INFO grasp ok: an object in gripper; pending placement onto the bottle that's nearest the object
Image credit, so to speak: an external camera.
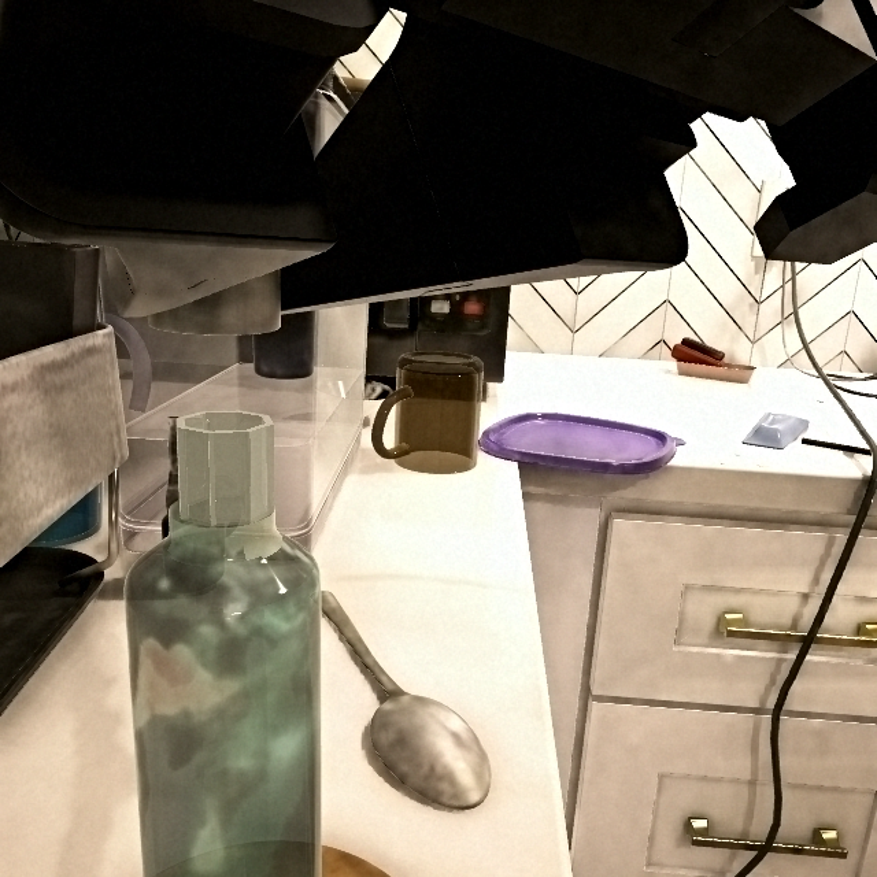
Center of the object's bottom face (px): (216, 326)
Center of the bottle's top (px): (225, 421)
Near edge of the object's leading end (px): (216, 335)
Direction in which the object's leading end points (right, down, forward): [-0.06, 0.96, 0.28]
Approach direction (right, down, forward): [-0.05, 0.97, 0.25]
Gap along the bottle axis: 17.1 mm
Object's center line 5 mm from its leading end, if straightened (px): (215, 298)
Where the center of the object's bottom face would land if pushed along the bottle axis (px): (218, 417)
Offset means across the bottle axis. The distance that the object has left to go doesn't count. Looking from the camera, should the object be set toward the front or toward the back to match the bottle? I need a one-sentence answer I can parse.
It should be set toward the front.
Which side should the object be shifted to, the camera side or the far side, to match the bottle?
The camera side, 2.8 mm.
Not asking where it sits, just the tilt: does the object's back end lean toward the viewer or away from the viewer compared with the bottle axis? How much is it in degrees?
1° toward
